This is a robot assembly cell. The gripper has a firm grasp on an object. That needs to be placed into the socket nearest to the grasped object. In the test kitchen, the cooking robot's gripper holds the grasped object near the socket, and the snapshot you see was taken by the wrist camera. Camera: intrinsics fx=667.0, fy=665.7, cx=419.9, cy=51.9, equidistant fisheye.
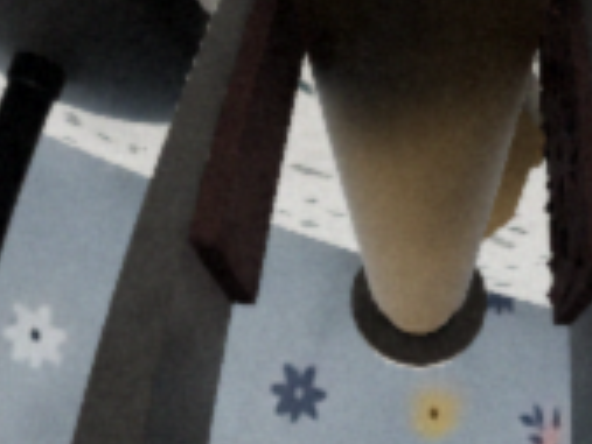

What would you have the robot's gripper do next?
Tilt the object's tail end 9° down in the image, pivoting on its leading end. Move the object 1 mm up in the image. Then push it straight in.

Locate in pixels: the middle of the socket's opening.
x=419, y=299

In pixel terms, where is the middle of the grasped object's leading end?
x=418, y=301

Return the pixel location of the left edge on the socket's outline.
x=380, y=299

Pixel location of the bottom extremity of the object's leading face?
x=419, y=334

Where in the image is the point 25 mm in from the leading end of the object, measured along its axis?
x=419, y=275

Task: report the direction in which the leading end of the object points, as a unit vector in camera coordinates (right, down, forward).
[-0.01, 0.63, 0.78]

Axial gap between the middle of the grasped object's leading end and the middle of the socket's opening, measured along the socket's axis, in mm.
Can't tell exactly from nearly end-on: about 0 to 13 mm. A side view would settle it.

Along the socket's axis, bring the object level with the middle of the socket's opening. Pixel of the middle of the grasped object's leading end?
x=418, y=302
